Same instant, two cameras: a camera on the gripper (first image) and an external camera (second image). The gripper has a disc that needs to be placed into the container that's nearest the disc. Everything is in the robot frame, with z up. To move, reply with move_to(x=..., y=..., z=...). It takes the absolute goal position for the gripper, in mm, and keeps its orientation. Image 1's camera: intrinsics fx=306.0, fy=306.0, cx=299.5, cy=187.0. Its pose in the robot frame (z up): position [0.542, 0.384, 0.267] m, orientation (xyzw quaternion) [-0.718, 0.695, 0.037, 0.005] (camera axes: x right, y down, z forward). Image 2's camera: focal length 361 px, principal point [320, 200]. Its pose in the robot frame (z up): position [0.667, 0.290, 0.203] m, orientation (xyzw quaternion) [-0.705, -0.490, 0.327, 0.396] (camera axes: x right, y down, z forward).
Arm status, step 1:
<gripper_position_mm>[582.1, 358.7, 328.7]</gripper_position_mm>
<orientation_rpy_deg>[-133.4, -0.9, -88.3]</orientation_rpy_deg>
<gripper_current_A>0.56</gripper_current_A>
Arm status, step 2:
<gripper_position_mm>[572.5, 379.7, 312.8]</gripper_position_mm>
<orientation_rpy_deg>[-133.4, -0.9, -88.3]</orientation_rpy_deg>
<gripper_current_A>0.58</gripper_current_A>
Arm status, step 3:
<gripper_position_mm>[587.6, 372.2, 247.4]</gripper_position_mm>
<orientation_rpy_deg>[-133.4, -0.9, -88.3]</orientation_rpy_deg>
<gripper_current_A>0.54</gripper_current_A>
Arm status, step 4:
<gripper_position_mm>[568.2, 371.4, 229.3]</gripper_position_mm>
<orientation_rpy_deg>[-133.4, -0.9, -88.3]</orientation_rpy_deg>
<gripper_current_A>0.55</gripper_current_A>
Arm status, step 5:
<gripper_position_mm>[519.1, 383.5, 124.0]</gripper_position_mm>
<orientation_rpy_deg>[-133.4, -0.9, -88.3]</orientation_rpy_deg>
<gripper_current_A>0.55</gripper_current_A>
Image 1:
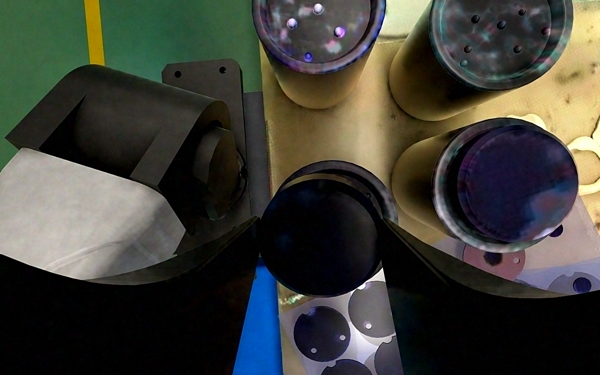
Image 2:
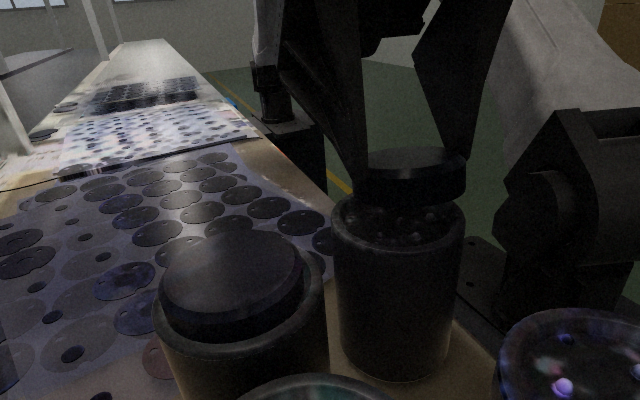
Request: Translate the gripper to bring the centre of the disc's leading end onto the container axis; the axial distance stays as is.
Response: move_to(x=519.3, y=377.0, z=124.0)
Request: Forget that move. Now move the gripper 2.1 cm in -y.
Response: move_to(x=519.1, y=362.5, z=124.0)
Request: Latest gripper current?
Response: 0.55 A
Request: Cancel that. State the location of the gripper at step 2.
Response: [572.5, 379.7, 312.8]
